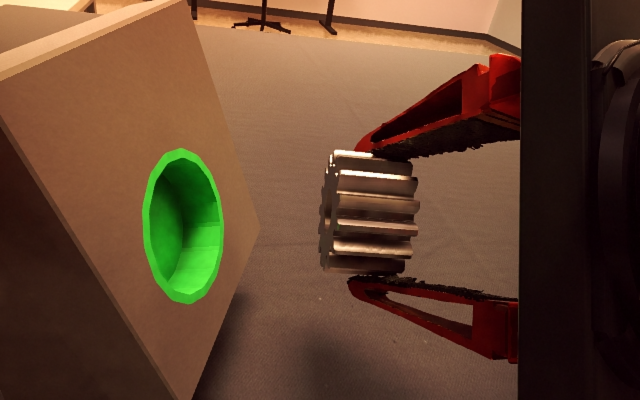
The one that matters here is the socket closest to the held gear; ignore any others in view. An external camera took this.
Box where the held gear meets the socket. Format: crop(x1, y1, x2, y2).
crop(140, 20, 490, 370)
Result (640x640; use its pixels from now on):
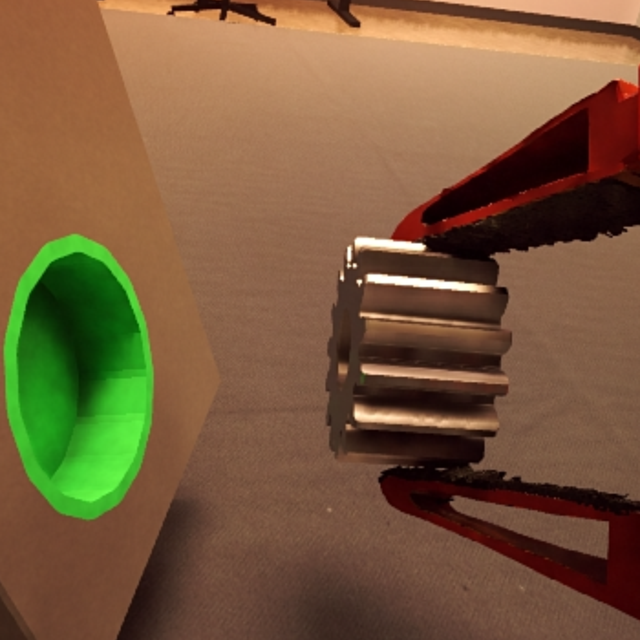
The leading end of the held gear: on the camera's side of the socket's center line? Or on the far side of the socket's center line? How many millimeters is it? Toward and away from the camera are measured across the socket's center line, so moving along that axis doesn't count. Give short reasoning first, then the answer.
Leading end at [343, 348], socket at [91, 375]
Gap along the axis ≈ 41.4 mm
Pushed straight in, it lands at [143, 363]
Its miss has a component of 52.0 px away from the camera
Scale that way ≈ 2.53 px/mm
Offset = 52.0 / 2.53 = 20.6 mm
Final answer: Far side, 20.6 mm
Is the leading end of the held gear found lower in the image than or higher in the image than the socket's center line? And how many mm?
Higher, 1.5 mm
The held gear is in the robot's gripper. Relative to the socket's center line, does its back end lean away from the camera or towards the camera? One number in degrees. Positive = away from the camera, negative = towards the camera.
21
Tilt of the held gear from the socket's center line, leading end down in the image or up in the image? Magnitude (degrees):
Up, 9°
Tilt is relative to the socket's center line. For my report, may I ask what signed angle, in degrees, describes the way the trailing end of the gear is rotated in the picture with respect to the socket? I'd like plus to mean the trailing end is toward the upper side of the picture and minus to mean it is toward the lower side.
-9°
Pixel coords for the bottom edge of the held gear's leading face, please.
[334, 460]
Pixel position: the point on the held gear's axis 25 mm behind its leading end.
[468, 359]
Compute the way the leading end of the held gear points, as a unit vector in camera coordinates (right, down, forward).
[-0.99, -0.08, -0.14]
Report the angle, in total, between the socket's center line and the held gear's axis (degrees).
23°
